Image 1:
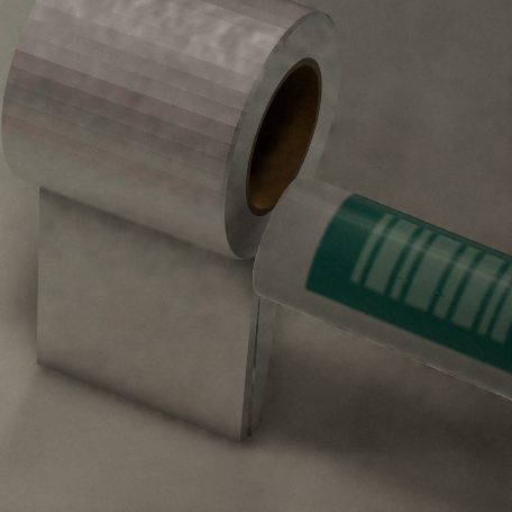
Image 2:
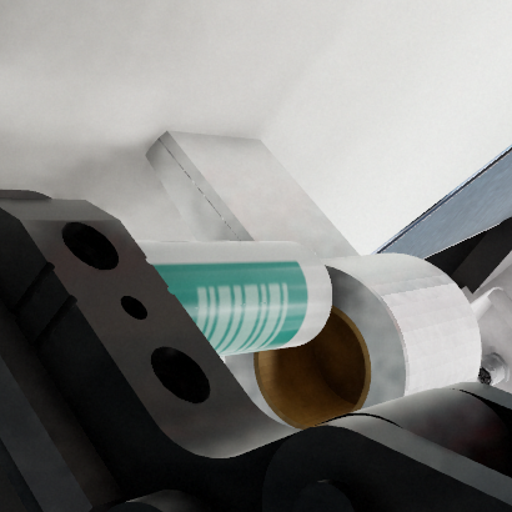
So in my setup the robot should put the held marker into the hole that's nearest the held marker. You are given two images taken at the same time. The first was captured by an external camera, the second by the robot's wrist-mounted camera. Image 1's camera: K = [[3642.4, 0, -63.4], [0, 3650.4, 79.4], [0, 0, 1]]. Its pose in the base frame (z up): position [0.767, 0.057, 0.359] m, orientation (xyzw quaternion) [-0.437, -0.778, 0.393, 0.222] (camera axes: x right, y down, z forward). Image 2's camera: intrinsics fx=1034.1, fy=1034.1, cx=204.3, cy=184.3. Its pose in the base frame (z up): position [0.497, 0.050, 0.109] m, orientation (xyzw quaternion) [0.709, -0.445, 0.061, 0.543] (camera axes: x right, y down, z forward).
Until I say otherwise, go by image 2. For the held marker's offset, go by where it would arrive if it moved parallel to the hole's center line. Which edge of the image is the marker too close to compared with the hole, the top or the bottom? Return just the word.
top

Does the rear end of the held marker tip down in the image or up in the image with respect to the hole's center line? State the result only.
up

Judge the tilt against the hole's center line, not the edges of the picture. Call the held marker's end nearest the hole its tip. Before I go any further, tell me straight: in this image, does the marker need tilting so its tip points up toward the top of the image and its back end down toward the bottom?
Yes

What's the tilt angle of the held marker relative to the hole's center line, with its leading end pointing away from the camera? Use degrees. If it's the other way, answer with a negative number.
-3

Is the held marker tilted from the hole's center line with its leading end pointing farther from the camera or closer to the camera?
closer
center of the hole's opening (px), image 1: [284, 137]
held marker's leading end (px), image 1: [280, 233]
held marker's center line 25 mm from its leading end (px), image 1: [456, 305]
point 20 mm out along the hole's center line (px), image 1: [424, 186]
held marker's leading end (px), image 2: [288, 293]
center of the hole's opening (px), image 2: [310, 365]
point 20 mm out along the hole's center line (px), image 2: [245, 383]
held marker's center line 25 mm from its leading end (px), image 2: [192, 300]
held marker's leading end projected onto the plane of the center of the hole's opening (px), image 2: [298, 292]
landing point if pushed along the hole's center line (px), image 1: [256, 224]
